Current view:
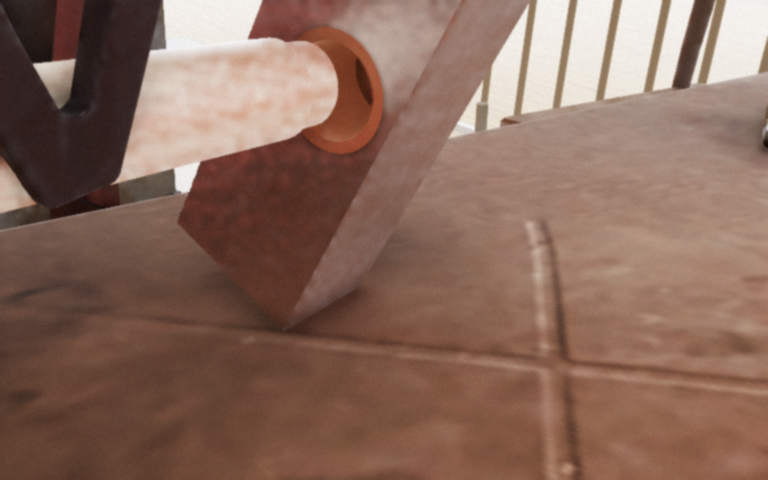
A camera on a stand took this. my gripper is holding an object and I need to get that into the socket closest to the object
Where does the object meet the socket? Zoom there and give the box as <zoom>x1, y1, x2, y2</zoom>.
<zoom>70, 0, 440, 370</zoom>
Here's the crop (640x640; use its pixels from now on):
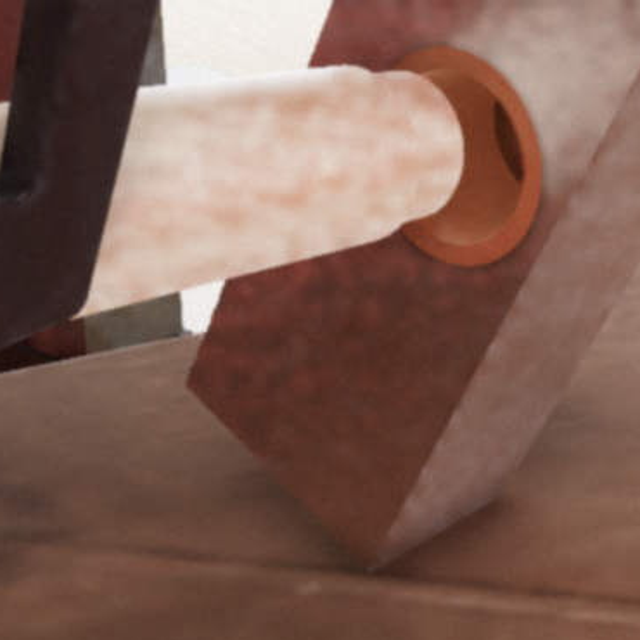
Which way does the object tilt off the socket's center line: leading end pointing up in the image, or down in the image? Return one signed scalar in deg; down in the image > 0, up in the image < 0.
+4
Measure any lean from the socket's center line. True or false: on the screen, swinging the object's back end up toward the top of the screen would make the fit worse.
True
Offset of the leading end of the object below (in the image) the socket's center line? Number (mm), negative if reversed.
-3.3
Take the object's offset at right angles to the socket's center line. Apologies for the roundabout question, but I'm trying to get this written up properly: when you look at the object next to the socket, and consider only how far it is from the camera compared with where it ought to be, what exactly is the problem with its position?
It's too close to the camera
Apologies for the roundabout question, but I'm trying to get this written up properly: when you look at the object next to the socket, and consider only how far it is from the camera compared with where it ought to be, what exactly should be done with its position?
Move it farther from the camera
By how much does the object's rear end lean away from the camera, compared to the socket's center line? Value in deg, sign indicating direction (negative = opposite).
+2
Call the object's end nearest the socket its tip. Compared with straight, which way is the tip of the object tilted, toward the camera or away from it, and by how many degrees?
Toward the camera, 2°
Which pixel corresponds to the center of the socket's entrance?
x=452, y=158
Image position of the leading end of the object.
x=412, y=144
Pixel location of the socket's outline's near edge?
x=519, y=139
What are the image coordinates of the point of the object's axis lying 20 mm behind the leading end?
x=299, y=164
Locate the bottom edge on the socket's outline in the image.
x=477, y=244
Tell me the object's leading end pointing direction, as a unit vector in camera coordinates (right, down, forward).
[0.62, -0.26, 0.74]
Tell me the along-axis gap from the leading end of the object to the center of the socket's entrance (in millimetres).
8.2
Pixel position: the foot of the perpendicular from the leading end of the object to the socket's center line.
x=413, y=170
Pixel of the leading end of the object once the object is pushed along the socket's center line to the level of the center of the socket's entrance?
x=451, y=133
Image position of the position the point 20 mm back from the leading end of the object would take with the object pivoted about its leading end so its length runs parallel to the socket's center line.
x=307, y=174
